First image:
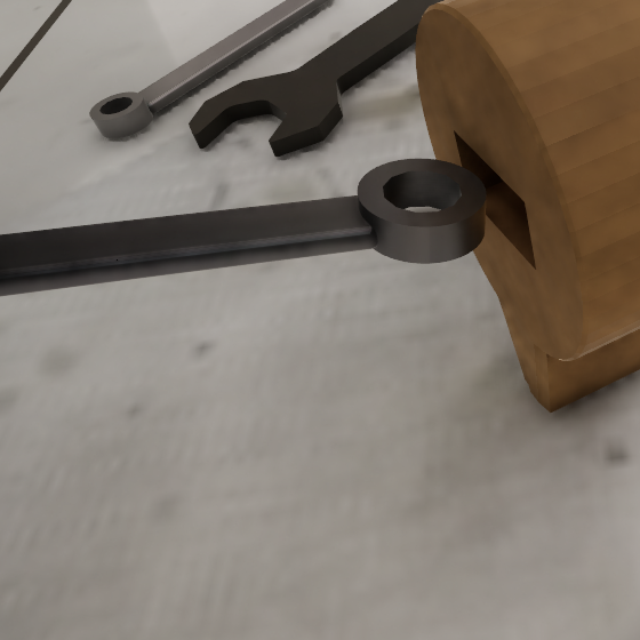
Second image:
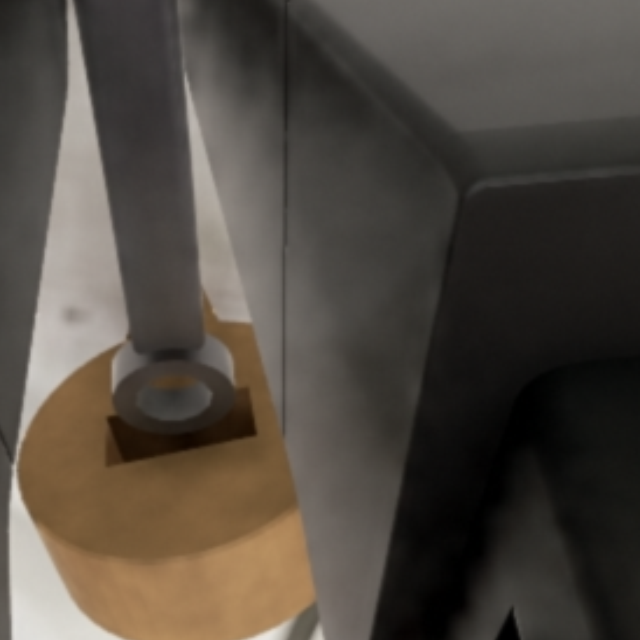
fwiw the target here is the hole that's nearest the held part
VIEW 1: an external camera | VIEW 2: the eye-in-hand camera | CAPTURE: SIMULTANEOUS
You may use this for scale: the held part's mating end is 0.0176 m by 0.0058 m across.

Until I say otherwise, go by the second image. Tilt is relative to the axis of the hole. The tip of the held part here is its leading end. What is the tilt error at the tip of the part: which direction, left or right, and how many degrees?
Left, 5°
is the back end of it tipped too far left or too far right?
right
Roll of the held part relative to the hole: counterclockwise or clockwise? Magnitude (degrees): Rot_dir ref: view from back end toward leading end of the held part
Clockwise, 3°
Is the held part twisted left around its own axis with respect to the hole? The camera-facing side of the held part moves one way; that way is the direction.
Yes
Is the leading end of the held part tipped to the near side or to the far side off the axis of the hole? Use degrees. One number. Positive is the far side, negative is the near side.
13
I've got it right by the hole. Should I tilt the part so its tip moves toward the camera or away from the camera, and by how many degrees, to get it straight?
Tip toward the camera, 13°
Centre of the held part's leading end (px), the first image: x=482, y=202
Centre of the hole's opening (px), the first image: x=494, y=198
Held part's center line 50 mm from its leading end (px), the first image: x=104, y=249
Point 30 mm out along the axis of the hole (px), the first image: x=298, y=280
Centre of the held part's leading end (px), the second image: x=177, y=417
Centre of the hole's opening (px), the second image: x=178, y=425
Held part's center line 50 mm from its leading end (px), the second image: x=140, y=161
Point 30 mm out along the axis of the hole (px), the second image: x=127, y=266
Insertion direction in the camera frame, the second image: [0.20, 0.74, 0.64]
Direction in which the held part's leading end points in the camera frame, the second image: [0.04, 0.61, 0.79]
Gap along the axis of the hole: 1.7 mm
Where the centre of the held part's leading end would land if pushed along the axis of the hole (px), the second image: x=180, y=425
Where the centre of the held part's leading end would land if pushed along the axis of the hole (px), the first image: x=493, y=197
